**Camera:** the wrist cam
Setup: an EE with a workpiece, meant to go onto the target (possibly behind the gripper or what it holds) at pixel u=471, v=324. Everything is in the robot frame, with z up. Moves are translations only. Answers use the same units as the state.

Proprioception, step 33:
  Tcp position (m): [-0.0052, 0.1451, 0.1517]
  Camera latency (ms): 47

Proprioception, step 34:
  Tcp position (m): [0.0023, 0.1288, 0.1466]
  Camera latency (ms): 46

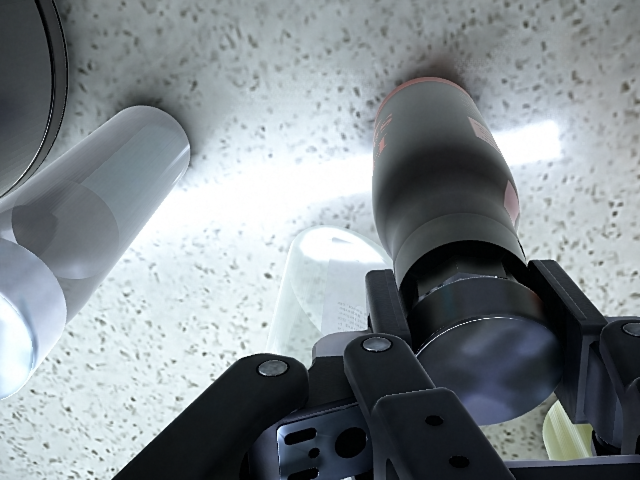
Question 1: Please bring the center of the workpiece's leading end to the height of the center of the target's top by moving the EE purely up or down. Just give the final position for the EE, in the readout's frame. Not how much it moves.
[0.0023, 0.1288, 0.1427]
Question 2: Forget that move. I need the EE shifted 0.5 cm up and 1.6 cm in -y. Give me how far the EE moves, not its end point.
[0.0000, -0.0160, 0.0050]
